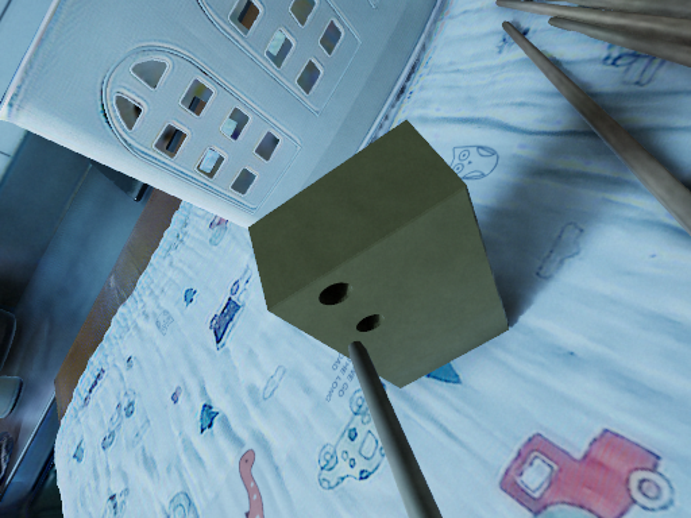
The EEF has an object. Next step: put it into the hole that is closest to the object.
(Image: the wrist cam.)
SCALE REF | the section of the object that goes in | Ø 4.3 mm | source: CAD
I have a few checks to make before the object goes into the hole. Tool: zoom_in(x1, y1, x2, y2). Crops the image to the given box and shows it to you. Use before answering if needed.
zoom_in(200, 250, 450, 500)
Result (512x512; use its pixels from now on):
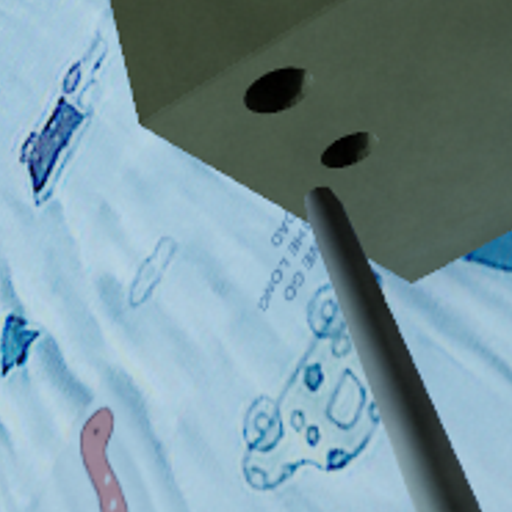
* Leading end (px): x=317, y=194
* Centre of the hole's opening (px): x=278, y=91
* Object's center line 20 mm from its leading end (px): x=405, y=406
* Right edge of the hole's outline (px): x=312, y=77
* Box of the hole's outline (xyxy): [244, 67, 312, 113]
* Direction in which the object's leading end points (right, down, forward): [-0.32, -0.68, 0.66]
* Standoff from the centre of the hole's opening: 0.012 m
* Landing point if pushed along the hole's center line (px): x=278, y=95
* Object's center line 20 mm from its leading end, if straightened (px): x=403, y=410
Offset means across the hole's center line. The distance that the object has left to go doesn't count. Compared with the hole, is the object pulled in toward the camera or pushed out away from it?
Pushed out
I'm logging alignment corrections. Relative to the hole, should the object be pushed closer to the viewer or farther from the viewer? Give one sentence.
It should be pushed closer to the viewer.
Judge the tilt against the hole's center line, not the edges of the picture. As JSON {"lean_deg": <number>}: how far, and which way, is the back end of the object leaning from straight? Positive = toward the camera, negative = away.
{"lean_deg": 3}
